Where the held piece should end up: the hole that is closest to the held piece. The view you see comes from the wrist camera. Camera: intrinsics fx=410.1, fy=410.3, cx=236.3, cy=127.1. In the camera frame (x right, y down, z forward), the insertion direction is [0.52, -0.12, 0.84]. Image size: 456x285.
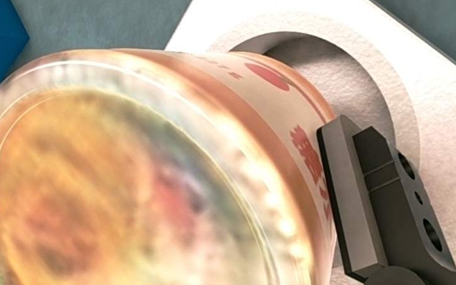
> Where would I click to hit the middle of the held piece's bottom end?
(241, 157)
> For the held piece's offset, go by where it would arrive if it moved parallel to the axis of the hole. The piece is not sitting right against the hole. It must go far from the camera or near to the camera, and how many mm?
Near to the camera, by 5.7 mm.
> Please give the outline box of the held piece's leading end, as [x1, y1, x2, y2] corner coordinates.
[154, 51, 348, 252]
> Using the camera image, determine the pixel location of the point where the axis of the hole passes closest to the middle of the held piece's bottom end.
(255, 153)
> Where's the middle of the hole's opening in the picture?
(279, 144)
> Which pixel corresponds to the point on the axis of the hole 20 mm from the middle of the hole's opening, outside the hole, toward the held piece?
(253, 154)
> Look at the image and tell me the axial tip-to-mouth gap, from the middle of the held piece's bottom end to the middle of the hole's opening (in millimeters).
18.9 mm
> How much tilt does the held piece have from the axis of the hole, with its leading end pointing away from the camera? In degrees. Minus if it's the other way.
+3
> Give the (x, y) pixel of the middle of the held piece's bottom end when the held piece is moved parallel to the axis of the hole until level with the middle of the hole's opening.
(266, 149)
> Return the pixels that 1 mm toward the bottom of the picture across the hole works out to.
2.6
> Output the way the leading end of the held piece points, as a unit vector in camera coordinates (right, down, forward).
[0.42, -0.26, 0.87]
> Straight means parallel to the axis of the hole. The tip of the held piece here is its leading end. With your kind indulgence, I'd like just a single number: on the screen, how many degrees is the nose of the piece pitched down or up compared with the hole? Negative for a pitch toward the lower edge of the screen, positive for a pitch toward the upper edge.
+10°
